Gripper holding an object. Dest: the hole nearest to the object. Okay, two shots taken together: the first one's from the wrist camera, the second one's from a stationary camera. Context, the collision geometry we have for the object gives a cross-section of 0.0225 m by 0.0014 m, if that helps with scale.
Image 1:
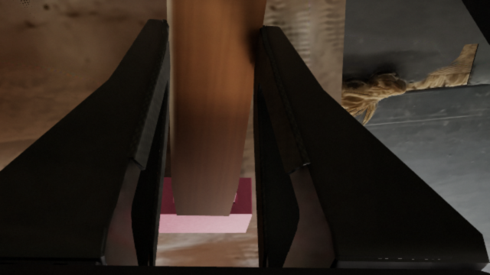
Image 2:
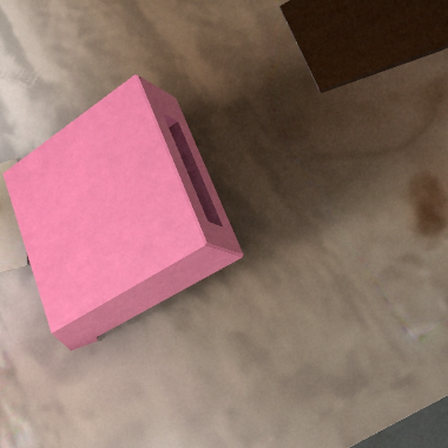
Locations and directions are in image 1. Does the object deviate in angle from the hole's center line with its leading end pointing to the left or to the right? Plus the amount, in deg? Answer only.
left, 2 deg

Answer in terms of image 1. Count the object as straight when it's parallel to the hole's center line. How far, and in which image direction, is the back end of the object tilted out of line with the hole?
2° to the right

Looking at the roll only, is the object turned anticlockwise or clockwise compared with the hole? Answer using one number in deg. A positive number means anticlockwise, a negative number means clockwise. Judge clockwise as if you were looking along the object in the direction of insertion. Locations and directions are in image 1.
0

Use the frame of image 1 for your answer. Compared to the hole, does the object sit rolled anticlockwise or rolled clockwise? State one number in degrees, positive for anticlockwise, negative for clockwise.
0

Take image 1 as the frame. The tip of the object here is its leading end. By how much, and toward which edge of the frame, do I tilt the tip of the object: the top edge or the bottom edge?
17° toward the top edge

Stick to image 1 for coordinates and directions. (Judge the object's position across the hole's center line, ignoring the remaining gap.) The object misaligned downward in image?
Yes

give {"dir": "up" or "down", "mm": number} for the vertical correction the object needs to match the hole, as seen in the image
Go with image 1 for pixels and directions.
{"dir": "up", "mm": 15.5}
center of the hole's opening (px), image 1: [205, 195]
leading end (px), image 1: [203, 214]
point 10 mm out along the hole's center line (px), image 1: [205, 189]
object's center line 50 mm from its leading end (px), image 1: [208, 129]
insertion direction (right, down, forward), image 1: [-0.07, 0.35, 0.94]
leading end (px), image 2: [299, 48]
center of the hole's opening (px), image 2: [192, 168]
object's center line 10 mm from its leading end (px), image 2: [354, 23]
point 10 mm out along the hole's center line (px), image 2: [231, 144]
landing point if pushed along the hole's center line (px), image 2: [153, 147]
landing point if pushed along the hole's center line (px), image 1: [203, 231]

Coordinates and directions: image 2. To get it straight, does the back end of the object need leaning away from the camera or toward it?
Toward the camera

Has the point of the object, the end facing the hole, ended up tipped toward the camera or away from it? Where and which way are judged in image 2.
Toward the camera
